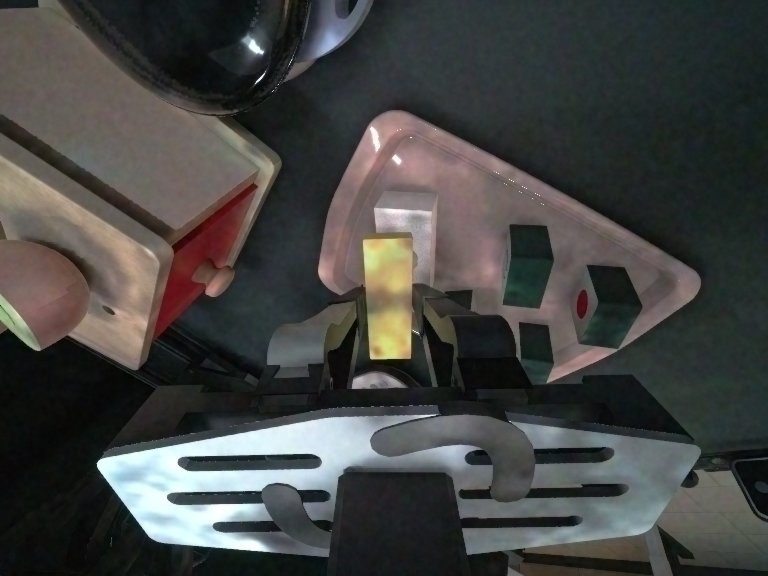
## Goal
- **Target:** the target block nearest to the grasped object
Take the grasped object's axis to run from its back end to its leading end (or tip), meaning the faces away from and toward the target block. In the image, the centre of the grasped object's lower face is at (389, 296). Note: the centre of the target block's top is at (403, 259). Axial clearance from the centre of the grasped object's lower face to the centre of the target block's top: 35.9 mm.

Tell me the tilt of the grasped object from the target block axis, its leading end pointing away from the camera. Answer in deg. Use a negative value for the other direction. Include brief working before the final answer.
Leading end at (389, 296)
10 mm back along its center line: (389, 305)
If it were straight, that would be at (384, 308)
The difference has a component of 3.6 px closer to the camera
At about 1.26 px/mm, that's 3.6 / 1.26 = 2.9 mm
Its back end leans asin(2.9 / 10) = 17° that way, so its leading end points farther from the camera
So: +17
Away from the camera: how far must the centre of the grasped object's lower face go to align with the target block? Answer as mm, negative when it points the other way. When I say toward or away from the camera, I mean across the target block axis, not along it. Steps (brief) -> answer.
Leading end at (389, 296), target block at (403, 259)
Gap along the axis ≈ 35.9 mm
Pushed straight on, it lands at (402, 259)
Its miss has a component of 0.2 px closer to the camera
Scale that way ≈ 1.22 px/mm
Offset = 0.2 / 1.22 = 0.2 mm
So: +0.2
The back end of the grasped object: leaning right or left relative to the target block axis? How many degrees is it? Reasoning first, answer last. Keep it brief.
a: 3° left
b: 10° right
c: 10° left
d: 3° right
Leading end at (389, 296)
10 mm back along its center line: (389, 305)
If it were straight, that would be at (384, 308)
The difference has a component of 3.4 px right
At about 1.85 px/mm, that's 3.4 / 1.85 = 1.8 mm
Its back end leans asin(1.8 / 10) = 10° that way, so its leading end points left
So: b
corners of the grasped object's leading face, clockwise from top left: (363, 233), (411, 231), (410, 348), (370, 349)
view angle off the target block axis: 38°
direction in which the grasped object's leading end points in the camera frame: [0.01, -0.48, 0.88]
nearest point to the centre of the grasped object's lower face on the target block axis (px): (389, 296)
